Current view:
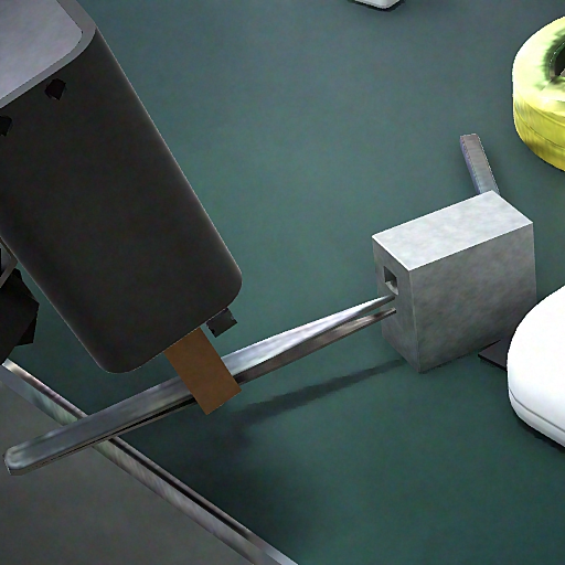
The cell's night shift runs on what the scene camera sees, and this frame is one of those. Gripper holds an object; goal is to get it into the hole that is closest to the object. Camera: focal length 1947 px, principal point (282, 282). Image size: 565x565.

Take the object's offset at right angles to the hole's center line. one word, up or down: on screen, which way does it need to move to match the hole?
up
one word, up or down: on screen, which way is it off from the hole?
down
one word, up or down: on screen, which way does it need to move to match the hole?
up
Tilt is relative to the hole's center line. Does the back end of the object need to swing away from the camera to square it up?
No
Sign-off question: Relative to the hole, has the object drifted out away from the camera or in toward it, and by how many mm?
In toward the camera, 2.0 mm
